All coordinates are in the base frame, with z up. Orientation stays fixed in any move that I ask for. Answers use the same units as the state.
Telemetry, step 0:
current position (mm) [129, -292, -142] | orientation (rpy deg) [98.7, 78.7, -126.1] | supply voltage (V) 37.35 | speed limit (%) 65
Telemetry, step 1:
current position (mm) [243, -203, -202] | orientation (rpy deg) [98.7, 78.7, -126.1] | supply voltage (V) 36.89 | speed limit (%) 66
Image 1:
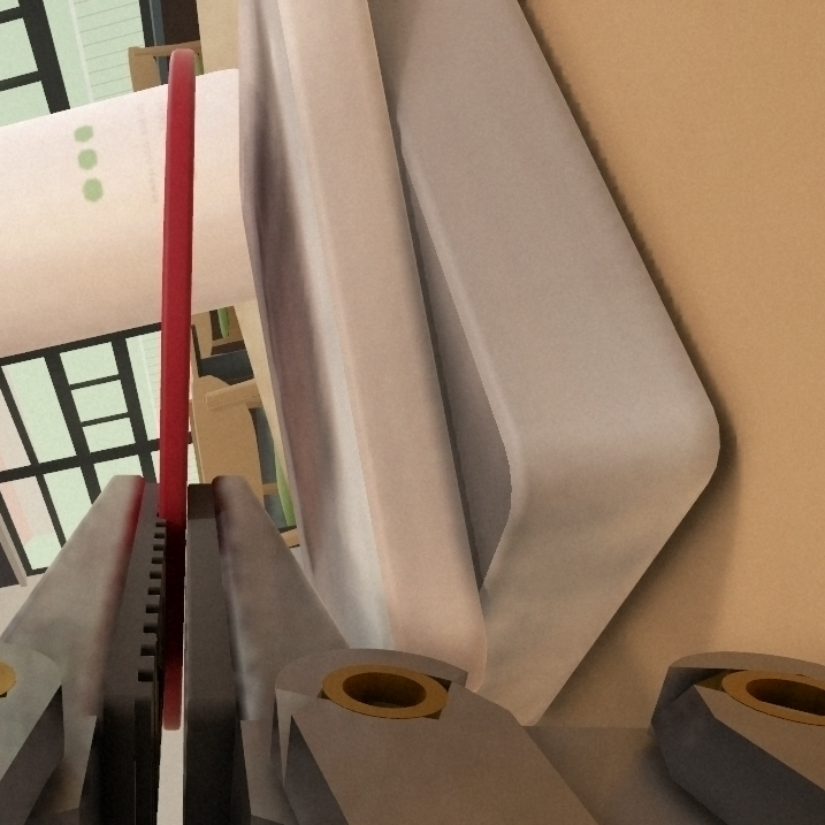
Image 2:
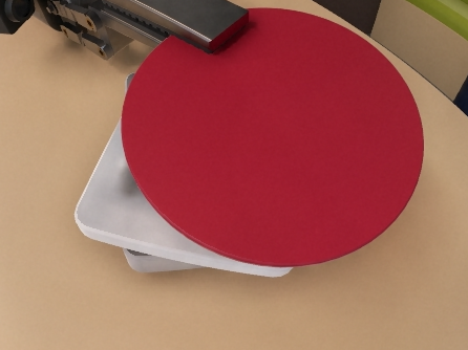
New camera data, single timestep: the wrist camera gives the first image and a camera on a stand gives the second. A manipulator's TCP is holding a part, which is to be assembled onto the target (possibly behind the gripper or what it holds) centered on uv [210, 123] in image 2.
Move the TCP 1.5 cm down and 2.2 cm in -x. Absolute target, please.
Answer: [221, -203, -217]
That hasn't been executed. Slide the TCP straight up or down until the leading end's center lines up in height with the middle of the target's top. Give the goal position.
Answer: [243, -203, -217]
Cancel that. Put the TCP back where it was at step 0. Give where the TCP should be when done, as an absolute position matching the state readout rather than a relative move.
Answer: [129, -292, -142]
